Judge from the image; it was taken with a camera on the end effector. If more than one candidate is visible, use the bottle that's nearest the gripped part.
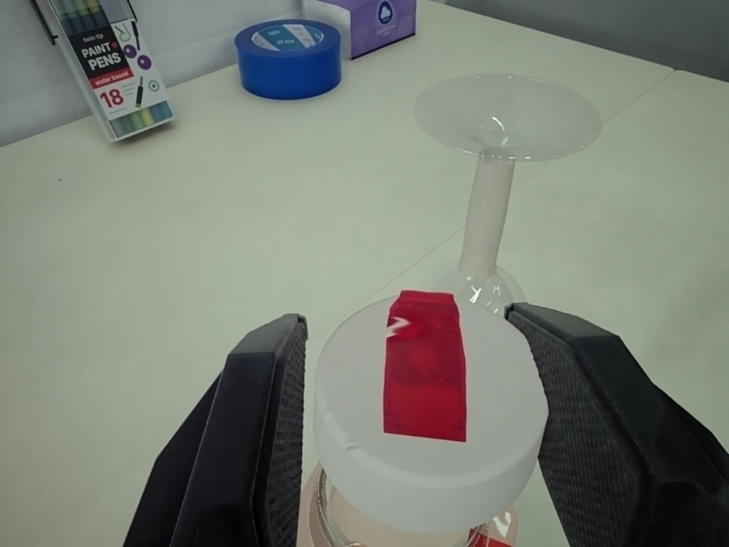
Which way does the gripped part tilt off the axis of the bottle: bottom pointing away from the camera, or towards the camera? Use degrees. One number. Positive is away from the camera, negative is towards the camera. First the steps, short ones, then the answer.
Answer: Bottom at (424, 420)
10 mm back along its center line: (429, 388)
If it were straight, that would be at (429, 387)
The difference has a component of 0.8 px towards the camera
At about 4.89 px/mm, that's 0.8 / 4.89 = 0.2 mm
Its rear end leans asin(0.2 / 10) = 1° that way, so its bottom points away from the camera
Answer: +1

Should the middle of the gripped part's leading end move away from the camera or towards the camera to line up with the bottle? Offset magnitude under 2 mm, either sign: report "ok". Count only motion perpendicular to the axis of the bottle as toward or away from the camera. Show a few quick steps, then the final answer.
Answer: Bottom at (424, 420), bottle at (401, 481)
Gap along the axis ≈ 24.2 mm
Pushed straight on, it lands at (416, 484)
Its miss has a component of 0.8 px towards the camera
Scale that way ≈ 4.5 px/mm
Offset = 0.8 / 4.5 = 0.2 mm
Answer: ok
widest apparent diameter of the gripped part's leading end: 227 px
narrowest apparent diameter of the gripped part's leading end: 197 px
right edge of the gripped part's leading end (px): (539, 436)
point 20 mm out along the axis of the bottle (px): (405, 429)
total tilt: 1°
